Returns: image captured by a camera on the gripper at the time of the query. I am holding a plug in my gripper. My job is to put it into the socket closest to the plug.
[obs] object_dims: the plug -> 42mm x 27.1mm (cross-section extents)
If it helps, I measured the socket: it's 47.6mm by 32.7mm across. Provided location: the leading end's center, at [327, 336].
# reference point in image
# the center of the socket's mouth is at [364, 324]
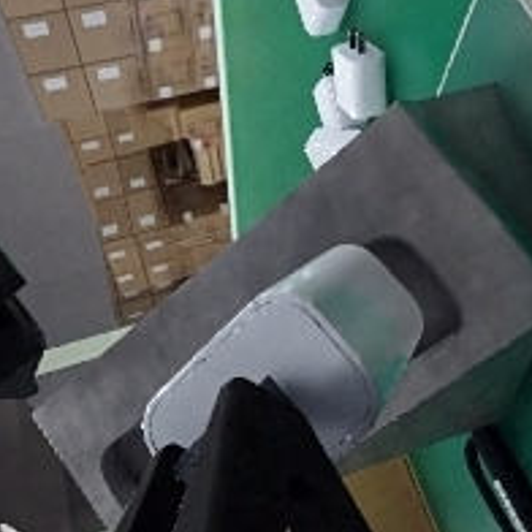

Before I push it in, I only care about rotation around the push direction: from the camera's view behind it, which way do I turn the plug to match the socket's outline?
Clockwise
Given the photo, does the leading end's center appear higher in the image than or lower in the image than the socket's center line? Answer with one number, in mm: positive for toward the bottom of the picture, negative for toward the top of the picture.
-6.2
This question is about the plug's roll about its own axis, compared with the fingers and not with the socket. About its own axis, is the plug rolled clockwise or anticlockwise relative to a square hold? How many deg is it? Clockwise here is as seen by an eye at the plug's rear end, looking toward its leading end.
6° anticlockwise
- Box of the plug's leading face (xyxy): [242, 244, 422, 424]
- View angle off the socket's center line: 21°
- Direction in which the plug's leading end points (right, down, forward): [0.36, -0.07, 0.93]
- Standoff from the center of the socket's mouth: 30.1 mm
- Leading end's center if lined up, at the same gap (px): [334, 364]
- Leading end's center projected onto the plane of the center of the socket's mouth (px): [358, 300]
